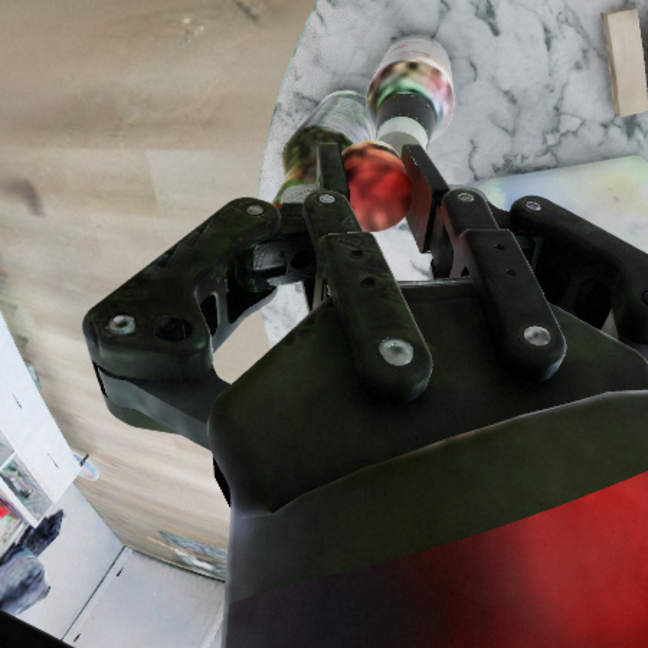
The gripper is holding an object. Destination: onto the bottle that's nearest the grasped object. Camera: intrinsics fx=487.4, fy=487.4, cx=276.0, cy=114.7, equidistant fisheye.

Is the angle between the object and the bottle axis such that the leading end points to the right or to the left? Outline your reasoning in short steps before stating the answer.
Leading end at (368, 172)
10 mm back along its center line: (372, 185)
If it were straight, that would be at (363, 184)
The difference has a component of 8.6 px to the right
At about 2.99 px/mm, that's 8.6 / 2.99 = 2.9 mm
Its rear end leans asin(2.9 / 10) = 17° that way, so its leading end points to the left
=> Left
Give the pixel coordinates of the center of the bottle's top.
(398, 157)
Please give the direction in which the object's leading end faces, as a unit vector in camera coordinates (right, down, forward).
[0.02, -0.31, 0.95]
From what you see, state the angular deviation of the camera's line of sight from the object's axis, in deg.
27°
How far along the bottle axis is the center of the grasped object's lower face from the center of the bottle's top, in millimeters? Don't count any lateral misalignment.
21.9 mm
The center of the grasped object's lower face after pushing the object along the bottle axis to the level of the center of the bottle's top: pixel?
(376, 150)
